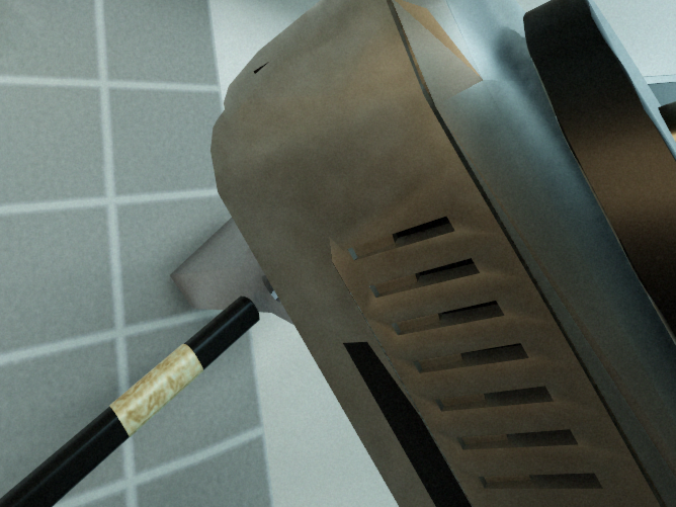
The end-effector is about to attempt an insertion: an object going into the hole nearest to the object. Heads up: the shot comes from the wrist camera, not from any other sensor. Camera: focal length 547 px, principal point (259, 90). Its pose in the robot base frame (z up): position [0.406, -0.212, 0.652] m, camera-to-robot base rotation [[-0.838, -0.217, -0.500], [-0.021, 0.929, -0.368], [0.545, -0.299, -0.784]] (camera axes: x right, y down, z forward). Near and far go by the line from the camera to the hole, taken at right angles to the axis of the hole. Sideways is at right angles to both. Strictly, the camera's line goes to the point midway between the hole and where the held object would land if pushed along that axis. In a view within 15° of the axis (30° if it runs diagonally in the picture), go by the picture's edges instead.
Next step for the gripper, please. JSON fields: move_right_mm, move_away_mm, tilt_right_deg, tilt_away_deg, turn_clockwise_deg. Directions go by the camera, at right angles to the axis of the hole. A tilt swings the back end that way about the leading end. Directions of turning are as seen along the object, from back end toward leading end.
{"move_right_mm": 2.4, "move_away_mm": -8.9, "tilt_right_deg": 7, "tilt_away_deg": -5, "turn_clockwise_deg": 0}
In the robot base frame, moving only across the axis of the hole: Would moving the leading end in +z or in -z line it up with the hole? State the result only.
+z
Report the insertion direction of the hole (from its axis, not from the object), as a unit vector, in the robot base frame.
[-0.73, -0.68, 0.00]
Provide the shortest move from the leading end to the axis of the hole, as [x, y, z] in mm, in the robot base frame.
[1.0, -1.0, 9.1]
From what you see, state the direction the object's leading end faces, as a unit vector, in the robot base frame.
[-0.78, -0.62, 0.13]
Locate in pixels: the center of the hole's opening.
(278, 290)
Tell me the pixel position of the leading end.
(251, 306)
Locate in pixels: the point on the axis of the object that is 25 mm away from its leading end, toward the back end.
(172, 375)
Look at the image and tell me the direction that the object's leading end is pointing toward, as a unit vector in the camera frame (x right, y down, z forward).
[0.73, -0.44, 0.51]
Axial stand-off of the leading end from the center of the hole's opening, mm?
4.3 mm
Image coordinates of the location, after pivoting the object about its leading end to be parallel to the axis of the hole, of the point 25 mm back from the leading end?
(182, 384)
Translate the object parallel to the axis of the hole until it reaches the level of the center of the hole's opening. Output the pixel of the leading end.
(261, 294)
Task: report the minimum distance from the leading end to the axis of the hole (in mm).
9.3
